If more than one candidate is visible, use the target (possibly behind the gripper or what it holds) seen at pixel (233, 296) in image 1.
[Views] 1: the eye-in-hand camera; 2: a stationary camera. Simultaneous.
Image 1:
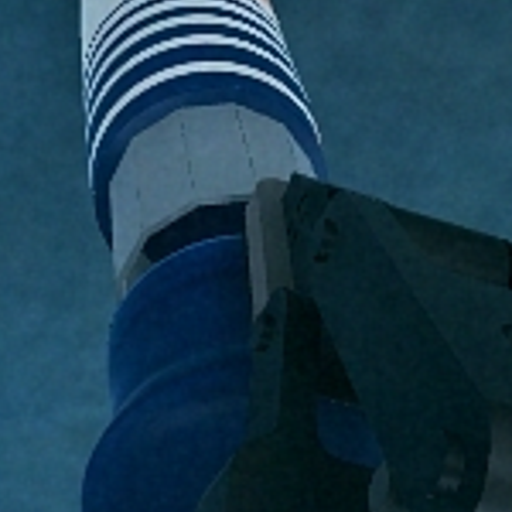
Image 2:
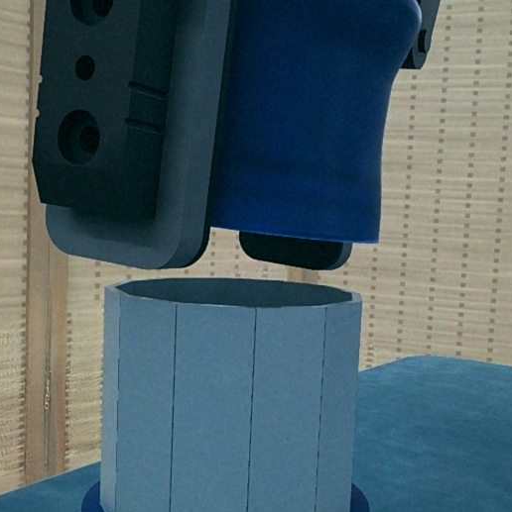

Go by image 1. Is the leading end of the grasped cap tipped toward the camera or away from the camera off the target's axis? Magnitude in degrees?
Away, 1°
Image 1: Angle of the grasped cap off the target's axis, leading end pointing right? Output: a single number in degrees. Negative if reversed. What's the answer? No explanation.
+5
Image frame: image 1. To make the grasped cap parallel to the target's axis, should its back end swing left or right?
Right
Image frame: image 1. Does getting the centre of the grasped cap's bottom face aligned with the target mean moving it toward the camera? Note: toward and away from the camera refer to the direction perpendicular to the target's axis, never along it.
Yes
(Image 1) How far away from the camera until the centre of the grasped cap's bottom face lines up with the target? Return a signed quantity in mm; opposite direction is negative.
-5.0
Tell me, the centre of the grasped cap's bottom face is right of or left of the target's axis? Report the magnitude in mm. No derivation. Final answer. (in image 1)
Right, 0.5 mm
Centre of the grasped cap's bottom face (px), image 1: (249, 356)
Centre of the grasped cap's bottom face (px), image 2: (236, 222)
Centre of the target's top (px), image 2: (236, 290)
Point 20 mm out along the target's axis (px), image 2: (242, 163)
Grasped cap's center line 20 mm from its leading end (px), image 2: (252, 99)
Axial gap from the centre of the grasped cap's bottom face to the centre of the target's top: 10.7 mm
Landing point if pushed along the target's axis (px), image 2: (234, 286)
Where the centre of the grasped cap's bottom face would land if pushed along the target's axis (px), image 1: (241, 318)
